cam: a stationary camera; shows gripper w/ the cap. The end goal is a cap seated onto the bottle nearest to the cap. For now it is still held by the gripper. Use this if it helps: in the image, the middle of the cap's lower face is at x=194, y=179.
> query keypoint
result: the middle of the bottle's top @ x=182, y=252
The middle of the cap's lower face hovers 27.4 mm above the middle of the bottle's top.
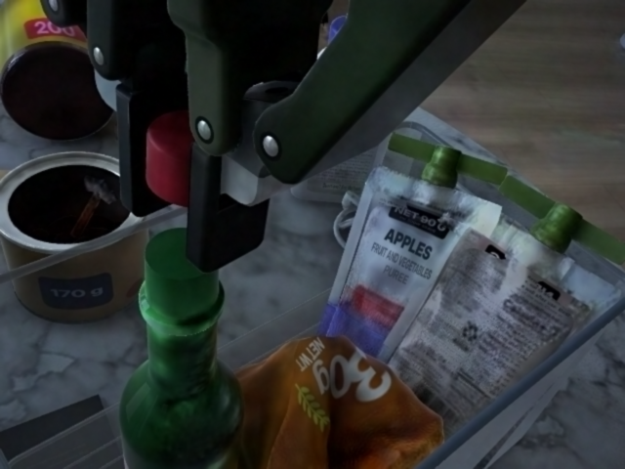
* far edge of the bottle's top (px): x=182, y=226
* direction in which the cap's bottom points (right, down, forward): [-0.19, 0.75, 0.63]

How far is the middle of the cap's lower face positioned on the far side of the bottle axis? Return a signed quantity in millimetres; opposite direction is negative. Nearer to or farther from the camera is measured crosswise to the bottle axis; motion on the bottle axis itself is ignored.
-0.6
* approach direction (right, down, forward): [-0.14, 0.72, 0.68]
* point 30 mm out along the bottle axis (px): x=182, y=170
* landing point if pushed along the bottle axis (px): x=192, y=253

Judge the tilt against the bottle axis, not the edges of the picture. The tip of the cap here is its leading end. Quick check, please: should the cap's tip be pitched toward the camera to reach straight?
No

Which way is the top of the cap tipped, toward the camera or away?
away

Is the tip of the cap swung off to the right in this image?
No.

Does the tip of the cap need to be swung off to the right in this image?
Yes.
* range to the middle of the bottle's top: 18.3 cm
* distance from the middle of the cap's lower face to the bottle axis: 3.0 mm
